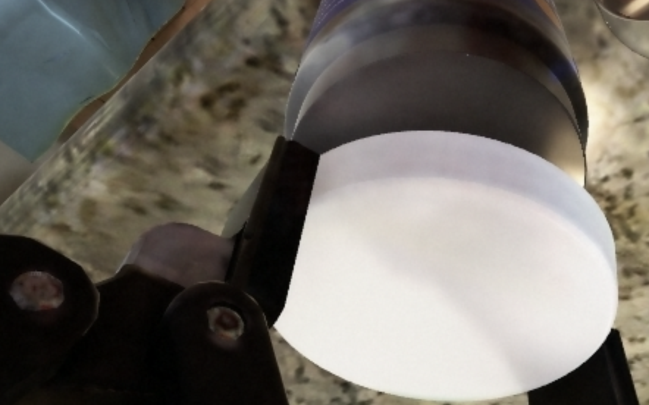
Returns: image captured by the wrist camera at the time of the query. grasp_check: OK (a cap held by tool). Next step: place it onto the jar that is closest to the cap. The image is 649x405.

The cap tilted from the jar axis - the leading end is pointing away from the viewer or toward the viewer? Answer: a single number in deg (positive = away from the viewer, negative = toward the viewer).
-7
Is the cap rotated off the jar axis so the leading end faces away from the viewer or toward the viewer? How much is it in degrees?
toward, 7°
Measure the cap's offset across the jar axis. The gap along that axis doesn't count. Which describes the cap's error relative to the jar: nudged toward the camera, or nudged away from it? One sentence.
It's nudged away from the camera.
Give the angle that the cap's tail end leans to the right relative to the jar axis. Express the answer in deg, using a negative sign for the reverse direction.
-7
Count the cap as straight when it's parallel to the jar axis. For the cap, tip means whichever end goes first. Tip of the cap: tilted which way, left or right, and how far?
7° to the right
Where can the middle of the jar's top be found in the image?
(436, 188)
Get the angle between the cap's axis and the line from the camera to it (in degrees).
51°
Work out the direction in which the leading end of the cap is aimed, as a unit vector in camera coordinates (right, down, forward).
[0.10, -0.66, 0.74]
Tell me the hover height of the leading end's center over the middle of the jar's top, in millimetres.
8.7 mm
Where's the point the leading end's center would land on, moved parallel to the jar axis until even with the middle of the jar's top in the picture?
(437, 231)
